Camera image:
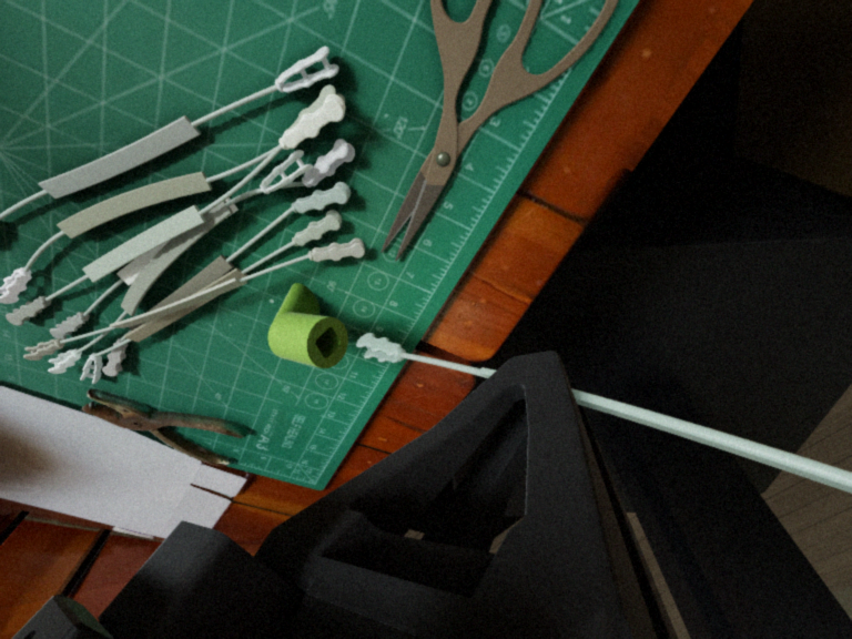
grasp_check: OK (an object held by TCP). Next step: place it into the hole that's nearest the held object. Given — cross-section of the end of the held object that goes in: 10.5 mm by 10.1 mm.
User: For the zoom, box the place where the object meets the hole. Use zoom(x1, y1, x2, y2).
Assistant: zoom(290, 250, 430, 390)
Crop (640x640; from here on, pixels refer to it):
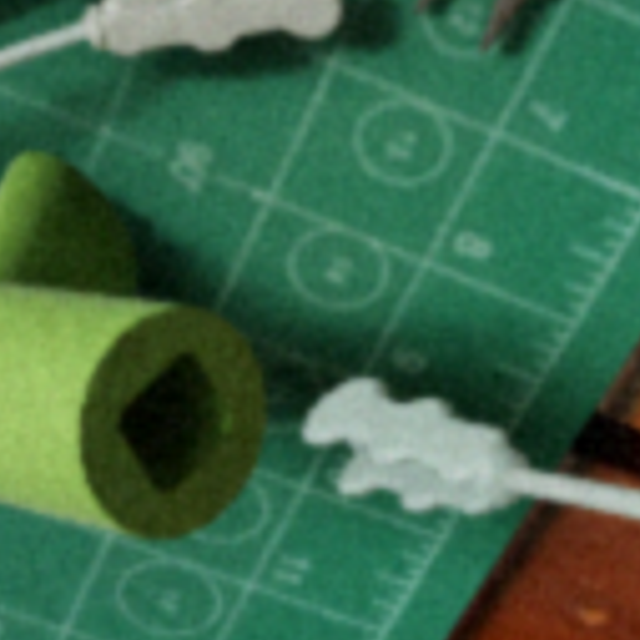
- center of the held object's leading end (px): (341, 431)
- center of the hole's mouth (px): (177, 423)
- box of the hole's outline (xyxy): [112, 345, 237, 501]
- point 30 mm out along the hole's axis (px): (350, 456)
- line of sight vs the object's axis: 34°
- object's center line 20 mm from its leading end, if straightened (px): (474, 454)
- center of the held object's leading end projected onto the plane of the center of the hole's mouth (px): (183, 403)
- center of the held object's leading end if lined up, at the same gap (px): (335, 453)
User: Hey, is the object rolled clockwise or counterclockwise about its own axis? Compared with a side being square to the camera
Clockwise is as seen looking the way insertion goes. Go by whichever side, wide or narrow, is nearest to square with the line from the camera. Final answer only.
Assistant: clockwise
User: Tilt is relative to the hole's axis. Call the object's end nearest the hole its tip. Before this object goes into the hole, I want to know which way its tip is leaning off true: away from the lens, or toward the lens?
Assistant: Away from the lens
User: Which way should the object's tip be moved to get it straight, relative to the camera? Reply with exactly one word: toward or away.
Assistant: toward
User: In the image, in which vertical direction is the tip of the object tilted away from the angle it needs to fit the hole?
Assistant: Up
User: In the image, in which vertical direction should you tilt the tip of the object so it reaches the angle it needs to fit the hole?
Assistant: Down
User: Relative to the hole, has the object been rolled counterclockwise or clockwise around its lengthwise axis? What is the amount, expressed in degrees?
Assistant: counterclockwise, 1°
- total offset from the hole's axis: 2.5 mm
